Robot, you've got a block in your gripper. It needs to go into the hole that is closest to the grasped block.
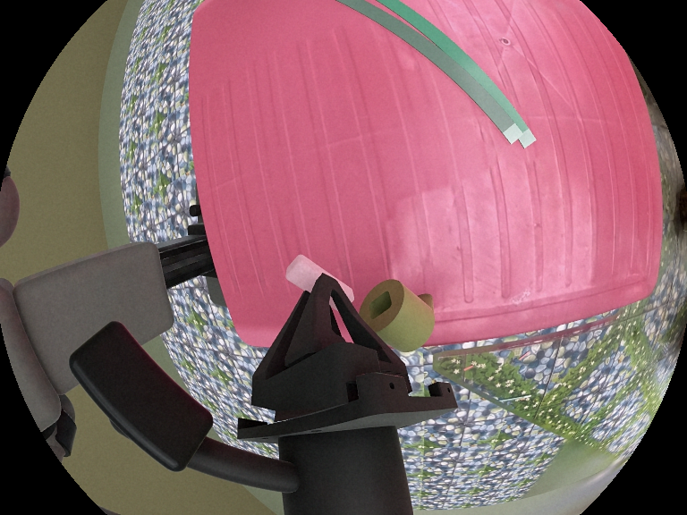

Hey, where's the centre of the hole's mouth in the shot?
(379, 305)
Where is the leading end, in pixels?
(347, 301)
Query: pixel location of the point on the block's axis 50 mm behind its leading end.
(291, 265)
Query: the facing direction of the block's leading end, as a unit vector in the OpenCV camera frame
[0.73, 0.55, 0.41]
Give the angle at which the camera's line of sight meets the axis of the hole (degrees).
53.0 degrees
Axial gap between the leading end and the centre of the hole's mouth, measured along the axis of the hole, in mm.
26.9 mm
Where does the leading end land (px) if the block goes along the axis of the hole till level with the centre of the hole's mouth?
(371, 317)
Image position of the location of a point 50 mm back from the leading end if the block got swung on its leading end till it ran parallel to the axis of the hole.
(292, 264)
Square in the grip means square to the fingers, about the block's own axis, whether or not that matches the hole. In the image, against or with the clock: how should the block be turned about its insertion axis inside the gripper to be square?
with the clock
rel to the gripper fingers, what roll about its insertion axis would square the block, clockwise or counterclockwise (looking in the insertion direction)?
clockwise
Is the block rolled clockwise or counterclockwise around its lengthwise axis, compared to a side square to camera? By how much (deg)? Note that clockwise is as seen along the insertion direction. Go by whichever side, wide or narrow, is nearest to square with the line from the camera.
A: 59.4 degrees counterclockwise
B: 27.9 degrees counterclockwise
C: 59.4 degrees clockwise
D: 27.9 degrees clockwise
D
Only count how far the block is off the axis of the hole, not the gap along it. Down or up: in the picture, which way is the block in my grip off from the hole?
down
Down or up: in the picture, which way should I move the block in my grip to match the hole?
up
